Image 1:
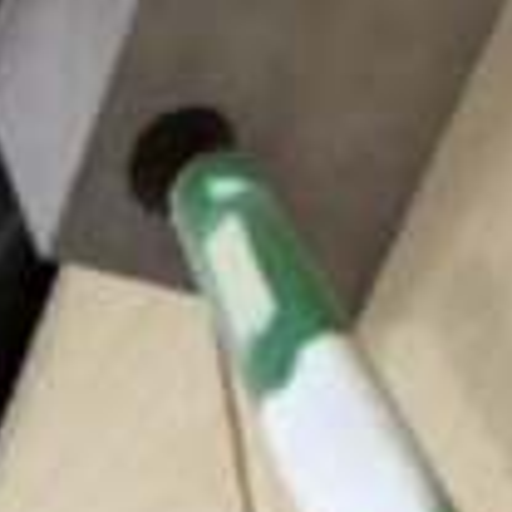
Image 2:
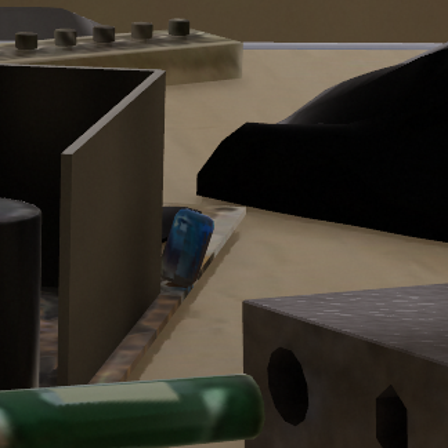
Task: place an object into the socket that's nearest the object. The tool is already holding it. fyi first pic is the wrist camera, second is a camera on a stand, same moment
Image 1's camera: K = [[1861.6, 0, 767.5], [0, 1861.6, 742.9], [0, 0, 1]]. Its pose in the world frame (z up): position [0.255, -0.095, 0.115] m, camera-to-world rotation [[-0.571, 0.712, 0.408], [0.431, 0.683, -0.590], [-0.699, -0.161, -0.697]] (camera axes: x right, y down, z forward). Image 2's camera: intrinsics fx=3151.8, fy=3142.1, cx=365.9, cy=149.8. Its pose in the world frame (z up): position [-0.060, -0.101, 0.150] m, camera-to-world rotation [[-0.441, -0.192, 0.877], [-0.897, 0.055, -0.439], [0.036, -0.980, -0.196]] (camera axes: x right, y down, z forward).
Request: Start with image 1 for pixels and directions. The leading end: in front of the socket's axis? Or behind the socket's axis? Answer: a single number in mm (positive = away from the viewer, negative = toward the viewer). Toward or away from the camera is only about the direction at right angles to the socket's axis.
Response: 1.6
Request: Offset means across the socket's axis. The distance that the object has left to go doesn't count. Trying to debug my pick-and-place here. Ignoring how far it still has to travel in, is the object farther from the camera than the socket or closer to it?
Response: Farther
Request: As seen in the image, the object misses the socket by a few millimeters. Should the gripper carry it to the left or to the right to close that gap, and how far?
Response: To the left, 1.6 mm
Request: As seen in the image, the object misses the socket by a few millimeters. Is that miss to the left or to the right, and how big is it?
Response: To the right, 1.6 mm
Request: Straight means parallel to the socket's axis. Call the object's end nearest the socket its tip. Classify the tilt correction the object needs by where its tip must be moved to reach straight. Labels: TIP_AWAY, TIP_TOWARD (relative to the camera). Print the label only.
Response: TIP_TOWARD
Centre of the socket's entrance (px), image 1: [181, 160]
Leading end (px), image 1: [214, 195]
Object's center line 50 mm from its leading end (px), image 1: [351, 457]
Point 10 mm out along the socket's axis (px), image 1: [204, 208]
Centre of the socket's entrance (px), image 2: [287, 386]
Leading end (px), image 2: [249, 405]
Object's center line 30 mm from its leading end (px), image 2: [51, 423]
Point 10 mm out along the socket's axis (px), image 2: [222, 392]
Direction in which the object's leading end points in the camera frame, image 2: [0.88, -0.04, 0.47]
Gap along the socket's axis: 5.9 mm
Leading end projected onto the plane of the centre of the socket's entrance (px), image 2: [287, 402]
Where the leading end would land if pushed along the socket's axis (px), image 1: [201, 167]
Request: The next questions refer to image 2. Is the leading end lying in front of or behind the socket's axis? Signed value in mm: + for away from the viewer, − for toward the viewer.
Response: 0.5
